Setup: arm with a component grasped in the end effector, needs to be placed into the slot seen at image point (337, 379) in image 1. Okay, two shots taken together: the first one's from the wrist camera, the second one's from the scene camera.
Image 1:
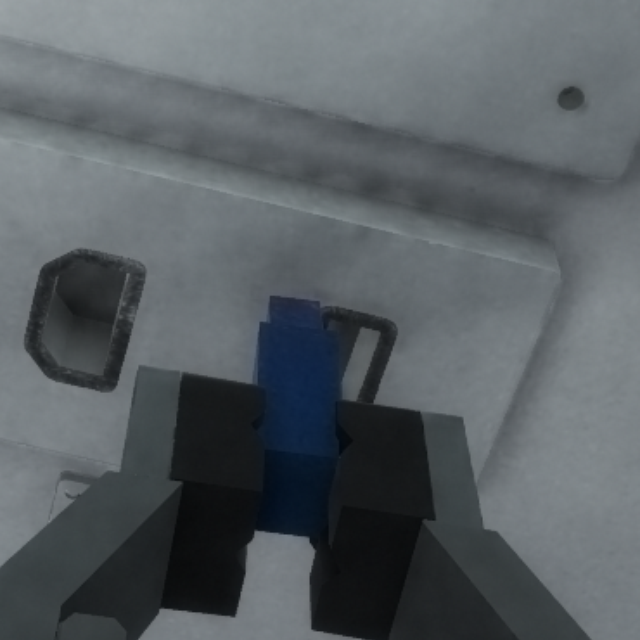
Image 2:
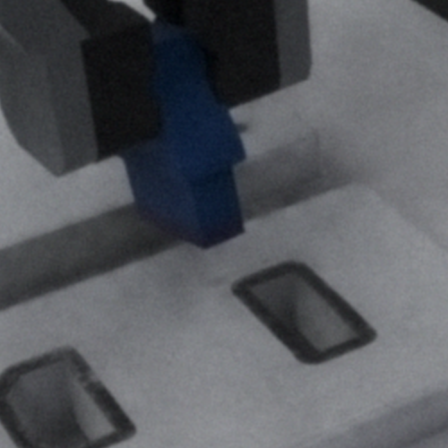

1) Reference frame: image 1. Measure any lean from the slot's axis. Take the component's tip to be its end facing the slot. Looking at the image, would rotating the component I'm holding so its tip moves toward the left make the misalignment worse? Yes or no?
Yes

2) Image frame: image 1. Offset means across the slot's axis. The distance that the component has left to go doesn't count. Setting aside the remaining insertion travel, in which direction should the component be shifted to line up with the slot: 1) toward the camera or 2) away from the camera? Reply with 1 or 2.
2

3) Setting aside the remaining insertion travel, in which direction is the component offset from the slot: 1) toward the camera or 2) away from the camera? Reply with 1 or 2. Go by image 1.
1

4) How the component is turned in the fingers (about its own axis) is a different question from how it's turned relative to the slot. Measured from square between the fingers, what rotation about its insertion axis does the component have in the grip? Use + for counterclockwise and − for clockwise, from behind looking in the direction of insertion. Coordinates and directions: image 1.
2°

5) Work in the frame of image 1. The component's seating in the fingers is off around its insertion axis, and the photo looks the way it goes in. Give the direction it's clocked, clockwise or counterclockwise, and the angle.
counterclockwise, 2°

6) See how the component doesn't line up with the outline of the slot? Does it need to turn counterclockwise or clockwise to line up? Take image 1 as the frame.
clockwise

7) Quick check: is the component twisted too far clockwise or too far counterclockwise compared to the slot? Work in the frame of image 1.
counterclockwise

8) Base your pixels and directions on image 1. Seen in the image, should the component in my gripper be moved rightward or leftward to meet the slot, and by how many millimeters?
Rightward, 6.9 mm

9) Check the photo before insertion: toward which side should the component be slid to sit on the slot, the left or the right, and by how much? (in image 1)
The right, 6.9 mm

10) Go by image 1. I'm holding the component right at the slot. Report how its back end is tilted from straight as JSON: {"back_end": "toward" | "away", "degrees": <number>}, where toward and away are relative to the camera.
{"back_end": "toward", "degrees": 11}

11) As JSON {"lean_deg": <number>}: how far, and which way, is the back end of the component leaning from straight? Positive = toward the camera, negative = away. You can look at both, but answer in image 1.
{"lean_deg": 11}
